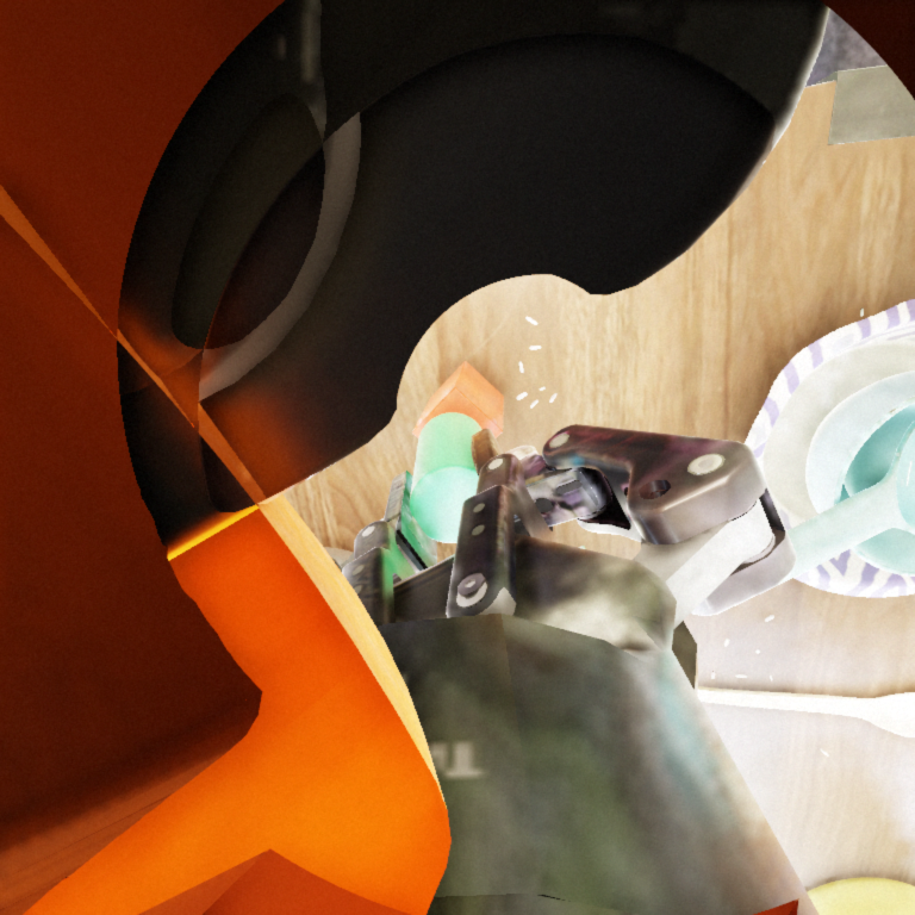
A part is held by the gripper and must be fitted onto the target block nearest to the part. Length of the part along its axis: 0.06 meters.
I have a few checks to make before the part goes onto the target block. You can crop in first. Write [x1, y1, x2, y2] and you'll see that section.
[340, 350, 540, 550]
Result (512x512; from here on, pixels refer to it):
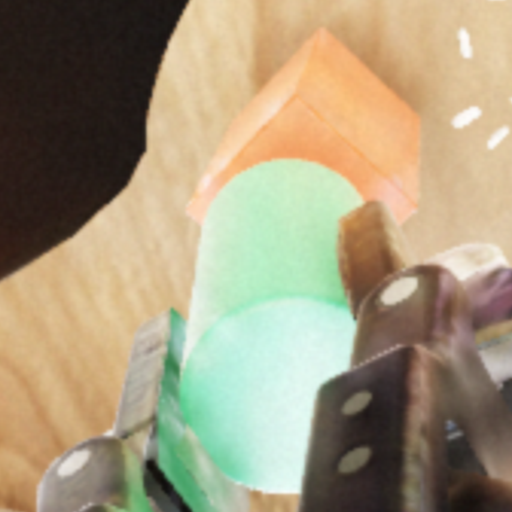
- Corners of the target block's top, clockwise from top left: (295, 92), (420, 208), (305, 320), (182, 211)
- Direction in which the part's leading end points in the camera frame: [-0.03, -0.38, 0.92]
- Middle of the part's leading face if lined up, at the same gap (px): (298, 217)
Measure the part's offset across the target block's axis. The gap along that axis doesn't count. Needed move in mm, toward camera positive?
4 mm
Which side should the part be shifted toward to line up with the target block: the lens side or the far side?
the lens side
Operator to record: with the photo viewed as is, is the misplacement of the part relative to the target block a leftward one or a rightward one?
Leftward
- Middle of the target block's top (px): (300, 209)
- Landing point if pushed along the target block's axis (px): (289, 230)
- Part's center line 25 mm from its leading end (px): (290, 297)
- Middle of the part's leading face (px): (287, 238)
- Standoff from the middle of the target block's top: 4 mm
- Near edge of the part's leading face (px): (309, 158)
